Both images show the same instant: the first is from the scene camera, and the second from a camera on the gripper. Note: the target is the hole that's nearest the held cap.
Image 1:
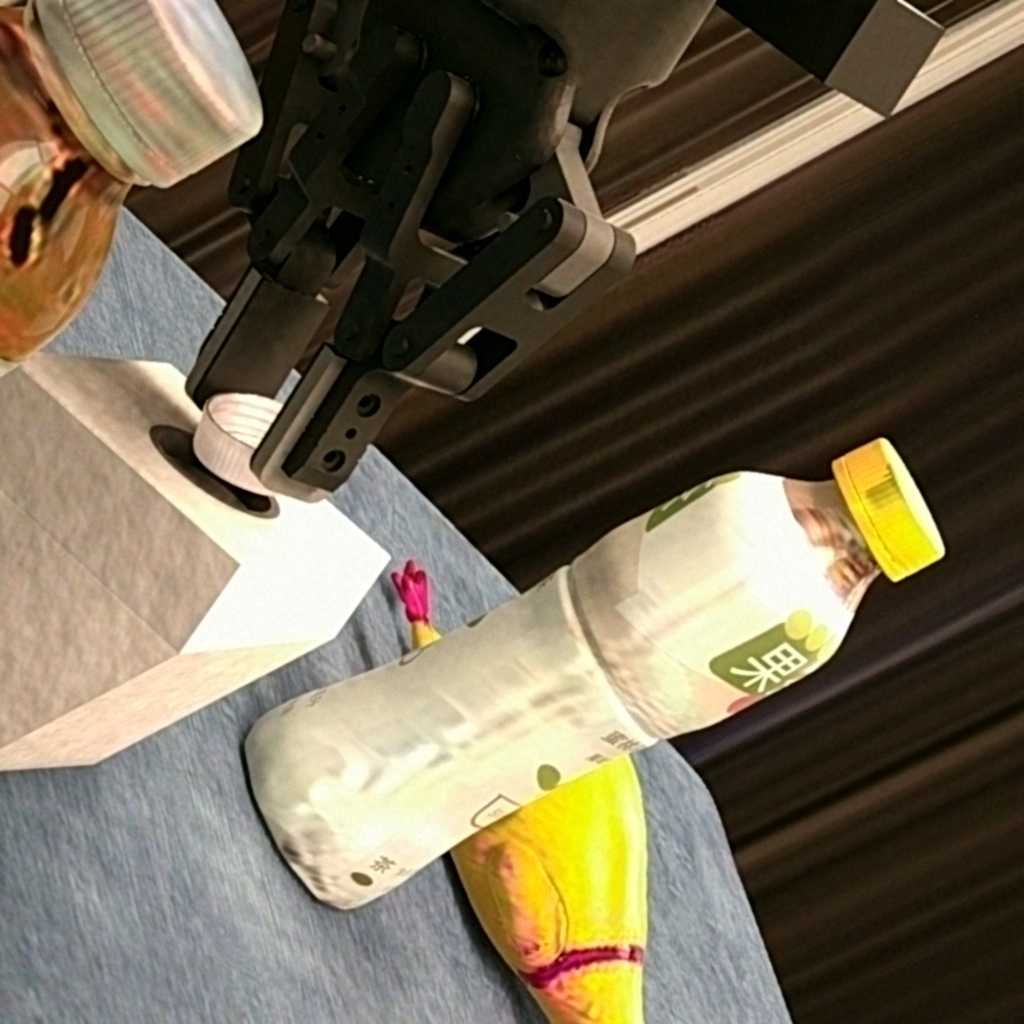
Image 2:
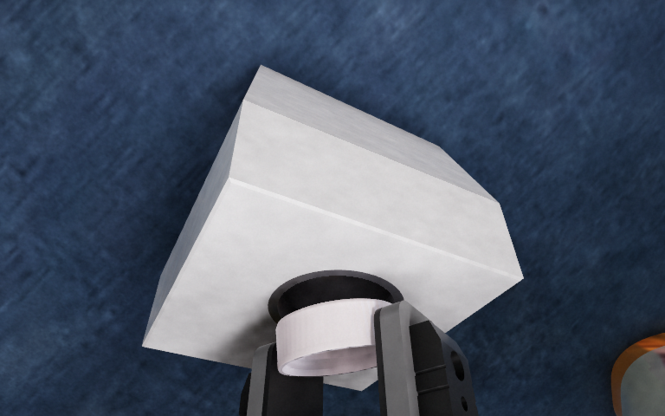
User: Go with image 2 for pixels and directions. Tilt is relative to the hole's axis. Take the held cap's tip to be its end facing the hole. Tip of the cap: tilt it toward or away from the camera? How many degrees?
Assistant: Away, 13°
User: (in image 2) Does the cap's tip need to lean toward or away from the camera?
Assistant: It needs to lean away from the camera.
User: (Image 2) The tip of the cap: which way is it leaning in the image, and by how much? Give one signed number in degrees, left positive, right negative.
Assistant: 7°
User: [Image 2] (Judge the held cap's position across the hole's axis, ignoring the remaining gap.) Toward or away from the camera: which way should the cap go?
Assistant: Away from the camera
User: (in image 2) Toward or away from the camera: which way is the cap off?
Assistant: Toward the camera
